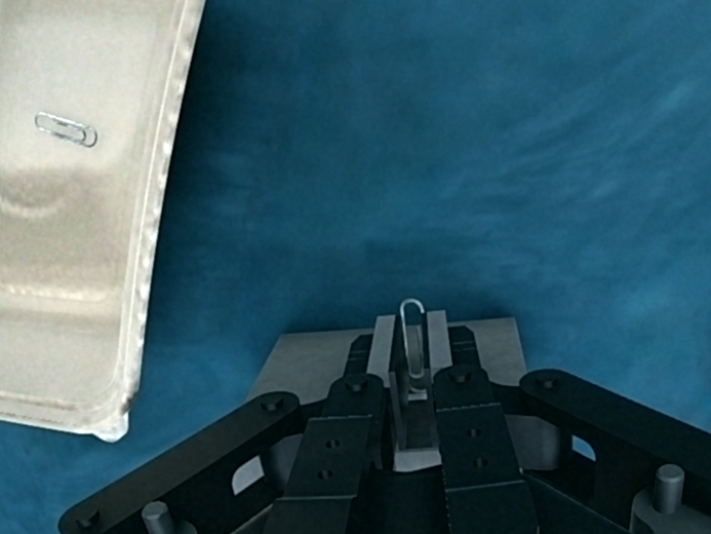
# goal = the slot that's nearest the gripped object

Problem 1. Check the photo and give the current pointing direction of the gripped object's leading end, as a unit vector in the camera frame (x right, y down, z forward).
[0.09, 0.95, 0.30]
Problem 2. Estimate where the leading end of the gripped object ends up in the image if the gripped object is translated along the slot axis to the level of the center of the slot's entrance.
(419, 396)
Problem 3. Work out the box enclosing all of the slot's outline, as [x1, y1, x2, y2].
[396, 392, 432, 400]
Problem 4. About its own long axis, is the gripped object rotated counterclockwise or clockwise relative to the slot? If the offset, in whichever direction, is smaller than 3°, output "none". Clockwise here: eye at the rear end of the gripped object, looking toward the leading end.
clockwise
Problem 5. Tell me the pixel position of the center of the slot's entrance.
(414, 396)
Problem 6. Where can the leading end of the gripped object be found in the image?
(419, 392)
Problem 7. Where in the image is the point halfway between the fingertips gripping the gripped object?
(414, 355)
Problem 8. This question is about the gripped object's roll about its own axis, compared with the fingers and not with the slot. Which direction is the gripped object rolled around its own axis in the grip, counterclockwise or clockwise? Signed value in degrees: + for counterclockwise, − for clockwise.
-16
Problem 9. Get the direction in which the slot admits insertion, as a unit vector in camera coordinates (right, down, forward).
[0.10, 0.94, 0.32]
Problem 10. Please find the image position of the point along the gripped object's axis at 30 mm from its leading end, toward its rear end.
(409, 298)
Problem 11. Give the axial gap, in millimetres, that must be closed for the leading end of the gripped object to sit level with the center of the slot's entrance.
1.1 mm
